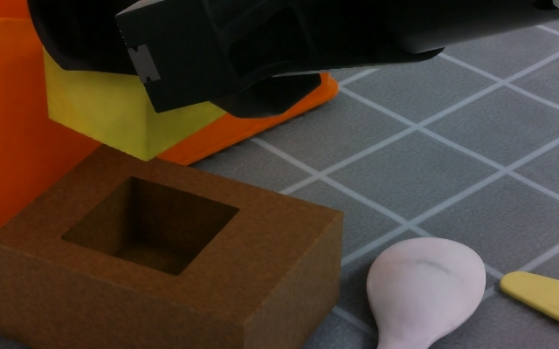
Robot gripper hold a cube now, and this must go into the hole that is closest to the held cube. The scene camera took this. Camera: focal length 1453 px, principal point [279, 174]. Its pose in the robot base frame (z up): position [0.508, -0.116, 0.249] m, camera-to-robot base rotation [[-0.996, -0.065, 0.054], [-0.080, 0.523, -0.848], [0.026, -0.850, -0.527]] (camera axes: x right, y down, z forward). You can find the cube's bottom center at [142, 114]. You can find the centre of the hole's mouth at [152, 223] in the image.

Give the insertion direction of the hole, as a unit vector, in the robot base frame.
[0.00, 0.00, -1.00]
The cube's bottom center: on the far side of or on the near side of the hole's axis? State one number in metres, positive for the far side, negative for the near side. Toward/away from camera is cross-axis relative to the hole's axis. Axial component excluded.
+0.0011
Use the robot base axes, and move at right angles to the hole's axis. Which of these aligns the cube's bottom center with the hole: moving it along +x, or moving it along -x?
-x
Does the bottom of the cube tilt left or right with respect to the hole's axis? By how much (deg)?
0.8 degrees right
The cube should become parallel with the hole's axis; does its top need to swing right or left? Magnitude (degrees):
0.8 degrees right
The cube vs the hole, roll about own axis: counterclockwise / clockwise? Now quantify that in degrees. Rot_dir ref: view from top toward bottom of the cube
11.1 degrees clockwise
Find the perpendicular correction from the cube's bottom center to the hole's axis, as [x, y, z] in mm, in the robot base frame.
[-2.0, 0.7, 0.0]
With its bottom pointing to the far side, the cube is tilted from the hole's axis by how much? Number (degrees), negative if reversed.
+0.2
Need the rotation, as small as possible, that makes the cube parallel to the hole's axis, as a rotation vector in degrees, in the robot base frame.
[0, -1, 0]
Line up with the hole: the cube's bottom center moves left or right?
Right
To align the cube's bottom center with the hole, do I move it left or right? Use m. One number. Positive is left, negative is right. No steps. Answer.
-0.0019
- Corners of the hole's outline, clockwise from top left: [58, 238], [130, 175], [243, 208], [176, 277]
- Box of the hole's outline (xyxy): [58, 175, 243, 277]
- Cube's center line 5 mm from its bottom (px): [141, 97]
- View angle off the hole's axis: 56.3 degrees
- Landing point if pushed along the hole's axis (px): [145, 221]
